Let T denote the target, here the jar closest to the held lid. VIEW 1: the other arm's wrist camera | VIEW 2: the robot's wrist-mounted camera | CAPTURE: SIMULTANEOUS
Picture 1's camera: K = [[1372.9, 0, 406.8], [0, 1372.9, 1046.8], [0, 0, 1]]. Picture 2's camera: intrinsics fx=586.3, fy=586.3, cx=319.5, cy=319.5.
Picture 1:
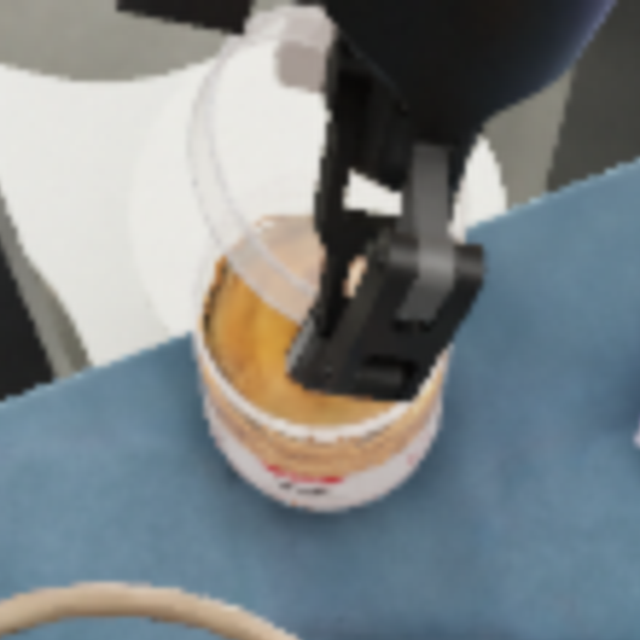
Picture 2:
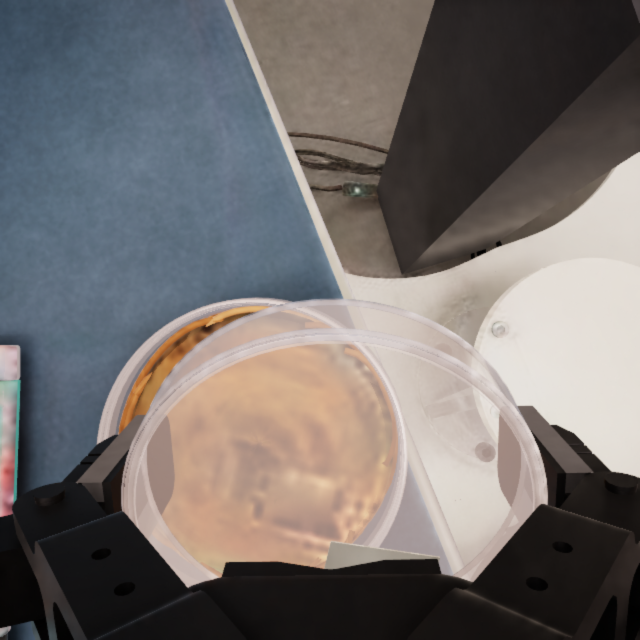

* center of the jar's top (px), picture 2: (251, 454)

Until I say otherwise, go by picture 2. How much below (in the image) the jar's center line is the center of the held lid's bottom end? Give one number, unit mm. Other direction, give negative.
1

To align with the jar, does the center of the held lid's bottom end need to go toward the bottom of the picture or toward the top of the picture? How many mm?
1 mm up
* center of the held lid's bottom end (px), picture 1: (322, 190)

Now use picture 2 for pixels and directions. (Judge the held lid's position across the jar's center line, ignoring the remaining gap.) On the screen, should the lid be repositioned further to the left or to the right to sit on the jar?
It should be repositioned further to the left.

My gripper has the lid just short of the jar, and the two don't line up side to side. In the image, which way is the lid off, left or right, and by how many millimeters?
Right, 21 mm
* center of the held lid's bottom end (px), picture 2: (332, 475)

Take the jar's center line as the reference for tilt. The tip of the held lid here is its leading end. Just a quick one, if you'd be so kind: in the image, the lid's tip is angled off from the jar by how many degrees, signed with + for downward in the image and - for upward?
-27°
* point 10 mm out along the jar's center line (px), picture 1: (321, 284)
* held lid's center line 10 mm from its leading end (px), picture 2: (332, 507)
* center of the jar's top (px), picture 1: (322, 302)
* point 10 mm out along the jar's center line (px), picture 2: (245, 461)
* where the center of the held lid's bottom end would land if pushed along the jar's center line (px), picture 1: (323, 234)
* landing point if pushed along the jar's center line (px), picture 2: (331, 456)
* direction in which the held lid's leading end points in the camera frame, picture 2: [0.02, -0.40, 0.92]

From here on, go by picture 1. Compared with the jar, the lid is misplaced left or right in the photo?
Right
